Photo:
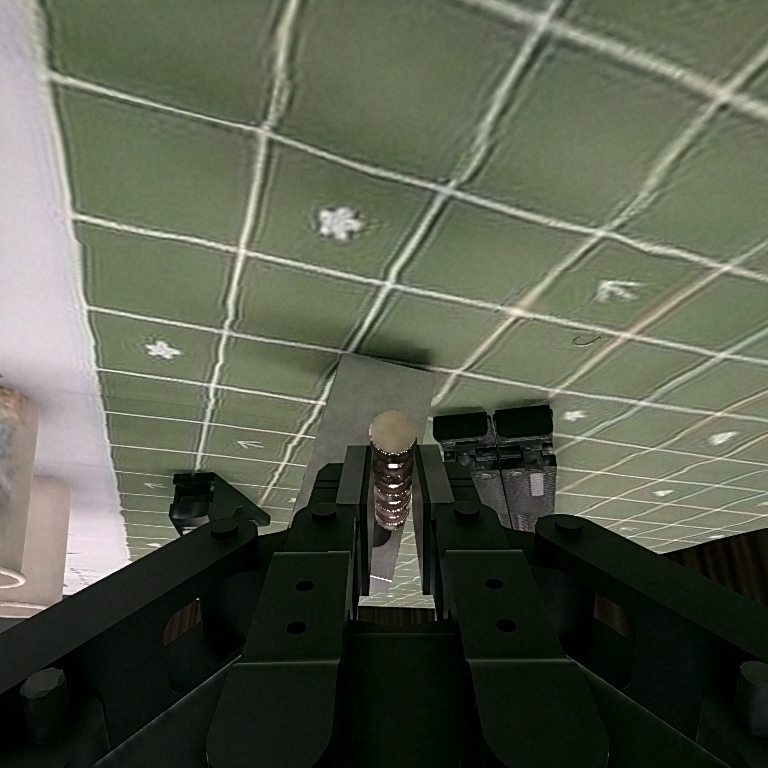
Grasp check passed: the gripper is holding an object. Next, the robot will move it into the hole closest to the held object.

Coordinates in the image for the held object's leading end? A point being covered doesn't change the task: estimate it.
[392, 520]

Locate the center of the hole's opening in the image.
[374, 529]

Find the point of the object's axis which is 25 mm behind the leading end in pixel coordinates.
[392, 499]

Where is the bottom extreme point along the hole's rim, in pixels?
[374, 547]

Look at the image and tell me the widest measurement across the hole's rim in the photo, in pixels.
35

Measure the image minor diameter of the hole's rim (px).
35

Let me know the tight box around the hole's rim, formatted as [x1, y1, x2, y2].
[357, 512, 391, 547]

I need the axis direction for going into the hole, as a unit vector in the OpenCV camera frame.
[-0.05, 0.46, 0.89]

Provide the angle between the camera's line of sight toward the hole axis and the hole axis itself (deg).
13

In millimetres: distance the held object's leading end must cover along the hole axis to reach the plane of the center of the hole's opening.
Unclear when looking along the axis: probably 0 to 19 mm. A look from the side would help.

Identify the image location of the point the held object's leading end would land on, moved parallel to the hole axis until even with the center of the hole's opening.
[391, 520]

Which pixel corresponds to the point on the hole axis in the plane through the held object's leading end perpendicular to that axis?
[374, 529]

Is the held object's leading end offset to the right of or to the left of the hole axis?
right

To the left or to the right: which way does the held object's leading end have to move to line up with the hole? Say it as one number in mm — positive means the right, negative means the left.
-6.2

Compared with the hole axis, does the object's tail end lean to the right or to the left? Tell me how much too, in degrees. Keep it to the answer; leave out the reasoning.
3° left

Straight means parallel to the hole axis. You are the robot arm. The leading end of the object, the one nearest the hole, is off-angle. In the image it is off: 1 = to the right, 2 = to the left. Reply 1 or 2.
1

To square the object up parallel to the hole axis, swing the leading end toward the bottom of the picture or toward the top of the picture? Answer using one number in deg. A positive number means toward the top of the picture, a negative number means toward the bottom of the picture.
1

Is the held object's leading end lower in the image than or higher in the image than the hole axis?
higher
